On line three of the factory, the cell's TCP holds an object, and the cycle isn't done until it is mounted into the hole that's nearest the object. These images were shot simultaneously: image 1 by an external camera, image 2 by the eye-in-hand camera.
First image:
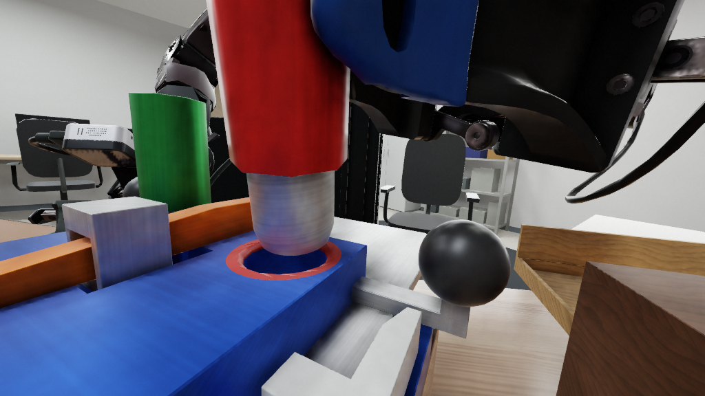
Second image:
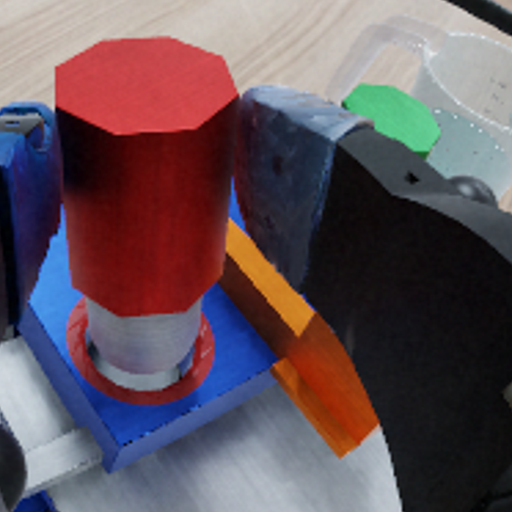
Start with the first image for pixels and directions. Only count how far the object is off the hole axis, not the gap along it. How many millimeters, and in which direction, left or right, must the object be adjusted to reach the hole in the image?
2.6 mm, left
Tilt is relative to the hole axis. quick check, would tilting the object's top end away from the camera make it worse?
no
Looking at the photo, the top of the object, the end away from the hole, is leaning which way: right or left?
left
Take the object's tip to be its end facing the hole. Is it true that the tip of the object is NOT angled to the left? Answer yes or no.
yes
